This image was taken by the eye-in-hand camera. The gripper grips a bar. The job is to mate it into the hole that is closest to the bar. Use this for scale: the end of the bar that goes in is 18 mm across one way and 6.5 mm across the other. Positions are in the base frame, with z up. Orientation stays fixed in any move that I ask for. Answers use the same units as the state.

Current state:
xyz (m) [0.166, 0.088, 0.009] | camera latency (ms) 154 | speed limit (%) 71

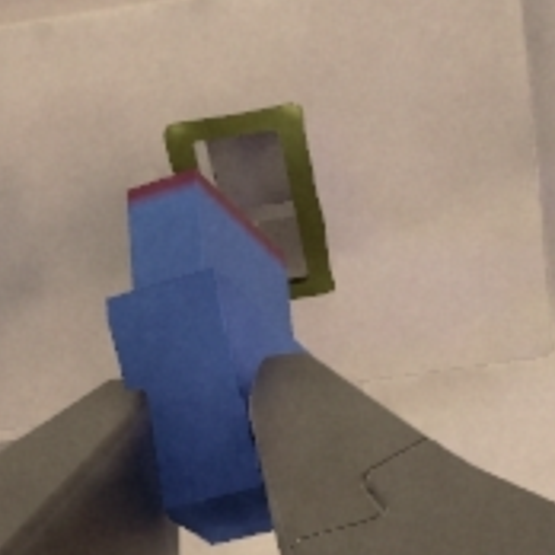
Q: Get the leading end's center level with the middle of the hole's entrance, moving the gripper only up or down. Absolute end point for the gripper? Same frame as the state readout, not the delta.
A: [0.166, 0.088, 0.004]

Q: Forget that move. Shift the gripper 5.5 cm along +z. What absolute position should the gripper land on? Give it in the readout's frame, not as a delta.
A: [0.166, 0.088, 0.064]
